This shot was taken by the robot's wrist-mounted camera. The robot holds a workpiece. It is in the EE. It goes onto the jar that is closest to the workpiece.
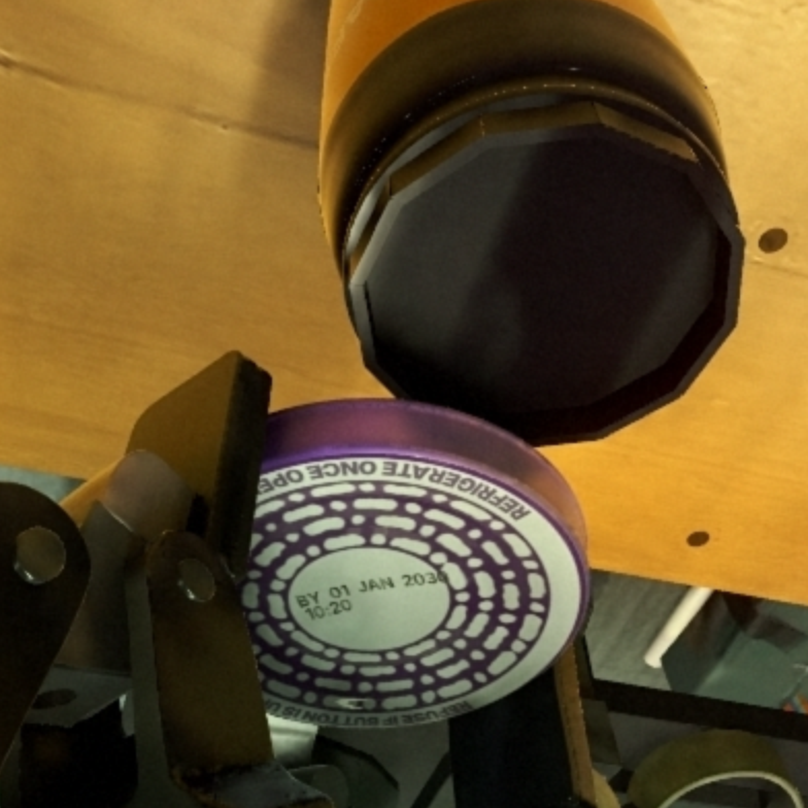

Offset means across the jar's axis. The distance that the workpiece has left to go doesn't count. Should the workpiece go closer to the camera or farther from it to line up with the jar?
Closer
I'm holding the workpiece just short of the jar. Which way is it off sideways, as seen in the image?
Left.
